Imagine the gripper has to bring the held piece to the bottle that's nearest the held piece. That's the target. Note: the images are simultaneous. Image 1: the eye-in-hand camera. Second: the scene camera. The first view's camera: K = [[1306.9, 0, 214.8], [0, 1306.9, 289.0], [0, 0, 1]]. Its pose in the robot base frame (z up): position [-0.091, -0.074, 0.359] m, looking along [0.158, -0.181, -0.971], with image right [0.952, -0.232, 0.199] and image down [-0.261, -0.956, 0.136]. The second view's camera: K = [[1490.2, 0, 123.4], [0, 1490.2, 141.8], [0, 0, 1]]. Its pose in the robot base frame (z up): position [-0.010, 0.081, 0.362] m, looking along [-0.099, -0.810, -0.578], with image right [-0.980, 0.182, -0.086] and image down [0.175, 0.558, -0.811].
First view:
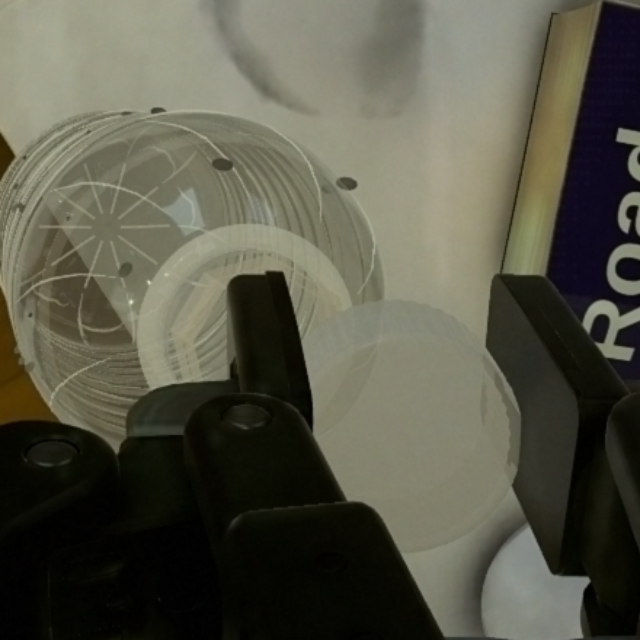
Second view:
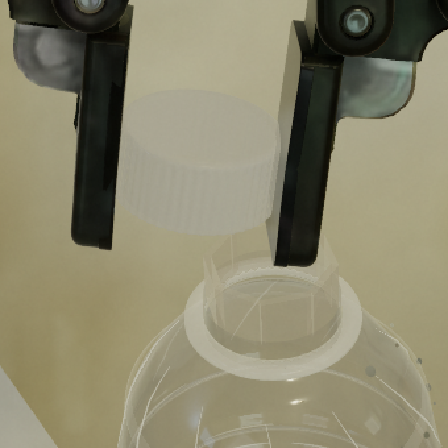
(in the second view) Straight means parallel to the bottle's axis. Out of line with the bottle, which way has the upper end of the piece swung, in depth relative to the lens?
Away from the lens
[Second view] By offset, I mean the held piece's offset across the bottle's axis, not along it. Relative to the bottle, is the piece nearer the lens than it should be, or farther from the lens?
Farther
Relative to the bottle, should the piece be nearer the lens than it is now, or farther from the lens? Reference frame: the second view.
Nearer
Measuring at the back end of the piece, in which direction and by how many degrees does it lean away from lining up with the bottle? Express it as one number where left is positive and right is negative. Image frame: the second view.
-10°
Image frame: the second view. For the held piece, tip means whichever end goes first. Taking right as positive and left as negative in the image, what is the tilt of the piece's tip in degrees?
-10°
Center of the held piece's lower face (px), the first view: (387, 407)
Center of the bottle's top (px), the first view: (269, 351)
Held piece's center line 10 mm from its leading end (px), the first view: (400, 436)
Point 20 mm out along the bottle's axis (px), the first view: (309, 381)
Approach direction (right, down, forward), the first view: [-0.20, -0.14, 0.97]
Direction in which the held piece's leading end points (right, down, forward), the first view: [-0.02, -0.26, 0.96]
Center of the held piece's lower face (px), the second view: (193, 191)
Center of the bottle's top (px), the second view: (270, 260)
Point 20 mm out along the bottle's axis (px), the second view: (267, 169)
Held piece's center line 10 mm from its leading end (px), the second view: (200, 141)
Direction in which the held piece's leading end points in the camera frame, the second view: [-0.09, 0.87, 0.48]
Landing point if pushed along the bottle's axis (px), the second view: (197, 241)
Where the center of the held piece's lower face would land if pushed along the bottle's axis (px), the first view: (360, 389)
